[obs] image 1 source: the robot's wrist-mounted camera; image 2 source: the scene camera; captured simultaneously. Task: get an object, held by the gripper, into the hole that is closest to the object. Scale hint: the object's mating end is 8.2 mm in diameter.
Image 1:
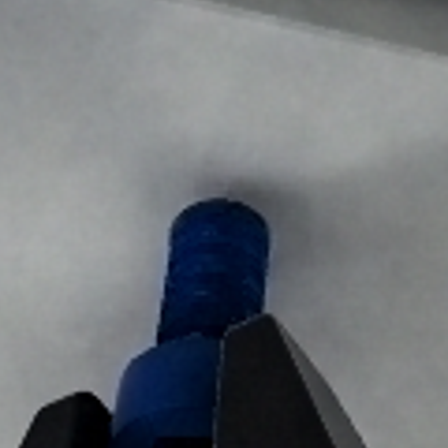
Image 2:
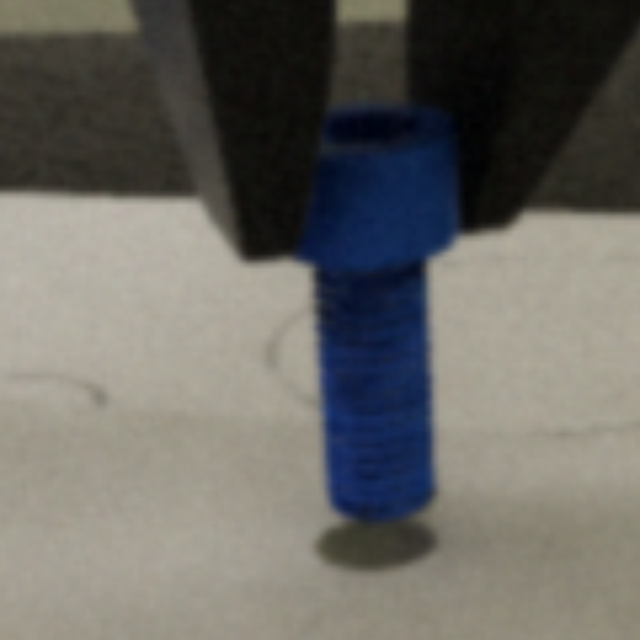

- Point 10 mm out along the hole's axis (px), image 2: x=367, y=418
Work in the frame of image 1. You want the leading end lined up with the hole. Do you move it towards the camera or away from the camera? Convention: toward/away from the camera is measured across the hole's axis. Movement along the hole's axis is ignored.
Away
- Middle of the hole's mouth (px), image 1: x=221, y=244
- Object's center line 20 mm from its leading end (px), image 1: x=201, y=396
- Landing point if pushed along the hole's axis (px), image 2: x=383, y=528
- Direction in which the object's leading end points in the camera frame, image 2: [0.05, 0.85, 0.52]
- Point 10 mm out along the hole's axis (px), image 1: x=209, y=312
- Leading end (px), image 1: x=221, y=238
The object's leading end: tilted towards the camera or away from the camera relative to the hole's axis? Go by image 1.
Towards
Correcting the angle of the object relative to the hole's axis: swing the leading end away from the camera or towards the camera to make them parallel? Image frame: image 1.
Away
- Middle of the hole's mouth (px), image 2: x=375, y=542
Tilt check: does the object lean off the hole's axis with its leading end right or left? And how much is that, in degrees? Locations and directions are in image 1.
Left, 2°
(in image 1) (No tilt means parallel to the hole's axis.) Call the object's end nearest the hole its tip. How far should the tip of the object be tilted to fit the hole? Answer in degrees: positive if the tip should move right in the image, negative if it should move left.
+2°
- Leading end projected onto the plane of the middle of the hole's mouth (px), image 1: x=224, y=220
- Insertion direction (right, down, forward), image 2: [0.06, 0.88, 0.47]
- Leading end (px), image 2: x=381, y=495
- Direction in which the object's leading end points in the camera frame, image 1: [0.12, -0.65, 0.75]
